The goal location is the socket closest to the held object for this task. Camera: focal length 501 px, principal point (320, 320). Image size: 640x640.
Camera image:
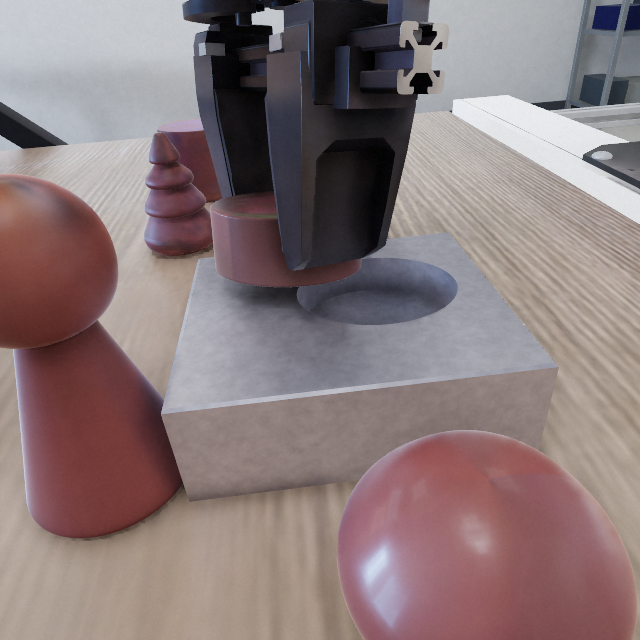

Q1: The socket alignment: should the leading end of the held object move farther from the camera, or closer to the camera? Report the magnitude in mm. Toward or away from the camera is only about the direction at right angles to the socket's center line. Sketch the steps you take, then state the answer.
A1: Bottom at (289, 267), socket at (376, 287)
Gap along the axis ≈ 3.8 mm
Pushed straight in, it lands at (290, 278)
Its miss has a component of 14.3 px farther from the camera
Scale that way ≈ 1.73 px/mm
Offset = 14.3 / 1.73 = 8.3 mm
Answer: 8.3 mm closer
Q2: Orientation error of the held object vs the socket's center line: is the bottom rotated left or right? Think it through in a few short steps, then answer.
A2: Bottom at (289, 267)
10 mm back along its center line: (287, 232)
If it were straight, that would be at (285, 234)
The difference has a component of 2.1 px right
At about 3.66 px/mm, that's 2.1 / 3.66 = 0.6 mm
Its tail end leans asin(0.6 / 10) = 3° that way, so its bottom points left
Answer: Left
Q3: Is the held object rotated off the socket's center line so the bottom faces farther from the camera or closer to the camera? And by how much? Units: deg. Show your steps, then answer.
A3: Bottom at (289, 267)
10 mm back along its center line: (287, 232)
If it were straight, that would be at (285, 234)
The difference has a component of 1.8 px farther from the camera
At about 1.47 px/mm, that's 1.8 / 1.47 = 1.2 mm
Its tail end leans asin(1.2 / 10) = 7° that way, so its bottom points closer to the camera
Answer: 7° closer
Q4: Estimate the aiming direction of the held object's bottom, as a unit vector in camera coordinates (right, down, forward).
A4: [0.01, 0.90, 0.43]
